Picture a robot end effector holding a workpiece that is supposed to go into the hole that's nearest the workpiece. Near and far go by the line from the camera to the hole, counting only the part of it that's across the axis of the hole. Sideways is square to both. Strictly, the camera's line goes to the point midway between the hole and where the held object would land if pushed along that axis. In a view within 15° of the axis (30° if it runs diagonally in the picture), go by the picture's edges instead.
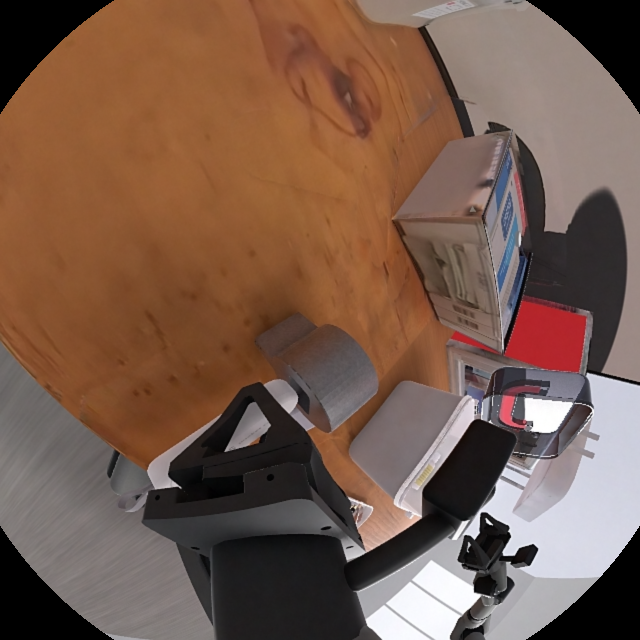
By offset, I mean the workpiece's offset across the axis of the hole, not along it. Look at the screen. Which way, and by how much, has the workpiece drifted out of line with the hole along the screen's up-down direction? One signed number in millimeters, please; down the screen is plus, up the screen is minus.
-7.1 mm
